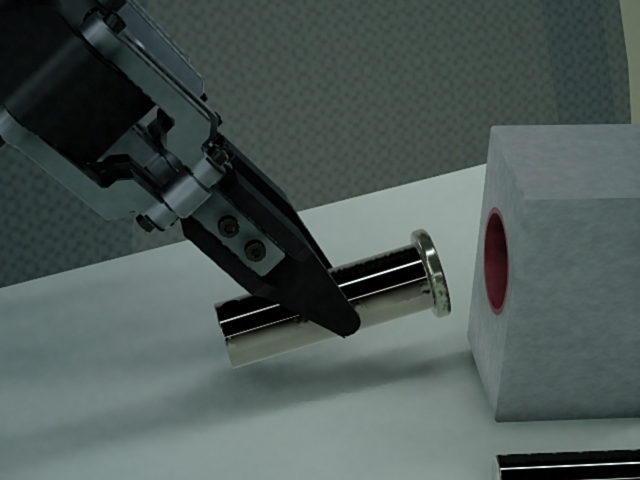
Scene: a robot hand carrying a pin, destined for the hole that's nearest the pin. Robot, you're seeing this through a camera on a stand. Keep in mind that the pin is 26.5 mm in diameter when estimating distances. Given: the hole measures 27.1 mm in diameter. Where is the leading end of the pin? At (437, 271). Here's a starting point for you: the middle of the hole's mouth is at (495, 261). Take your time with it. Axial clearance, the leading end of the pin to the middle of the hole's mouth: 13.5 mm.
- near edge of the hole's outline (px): (507, 260)
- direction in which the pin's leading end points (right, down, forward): [0.96, -0.29, 0.06]
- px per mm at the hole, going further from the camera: 0.8
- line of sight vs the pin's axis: 82°
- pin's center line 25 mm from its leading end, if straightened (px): (351, 273)
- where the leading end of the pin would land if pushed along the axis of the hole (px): (482, 270)
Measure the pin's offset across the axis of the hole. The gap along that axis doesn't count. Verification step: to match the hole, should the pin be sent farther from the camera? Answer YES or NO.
NO
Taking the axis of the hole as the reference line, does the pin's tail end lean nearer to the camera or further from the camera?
further
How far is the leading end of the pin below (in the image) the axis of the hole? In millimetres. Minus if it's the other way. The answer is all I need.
+3
